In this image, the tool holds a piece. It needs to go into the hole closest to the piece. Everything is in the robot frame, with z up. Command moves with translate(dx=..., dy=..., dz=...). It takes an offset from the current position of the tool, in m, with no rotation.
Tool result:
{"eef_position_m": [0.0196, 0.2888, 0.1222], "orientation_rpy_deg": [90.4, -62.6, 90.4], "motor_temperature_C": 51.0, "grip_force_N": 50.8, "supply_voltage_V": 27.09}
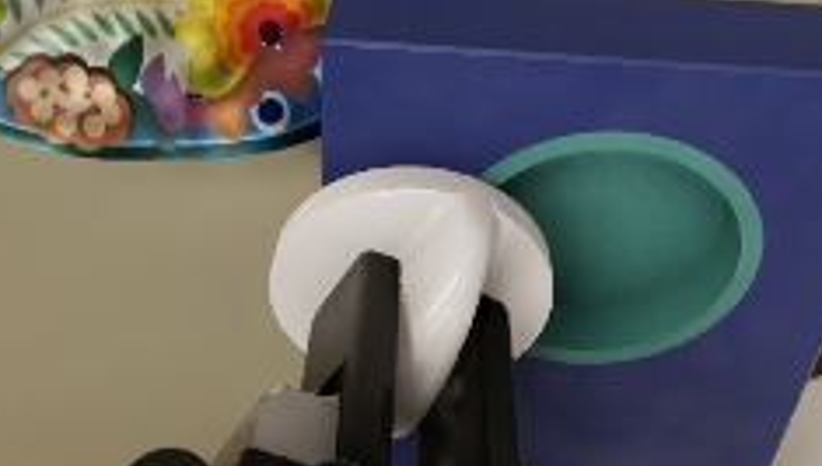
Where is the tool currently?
[0.0196, 0.2888, 0.1222]
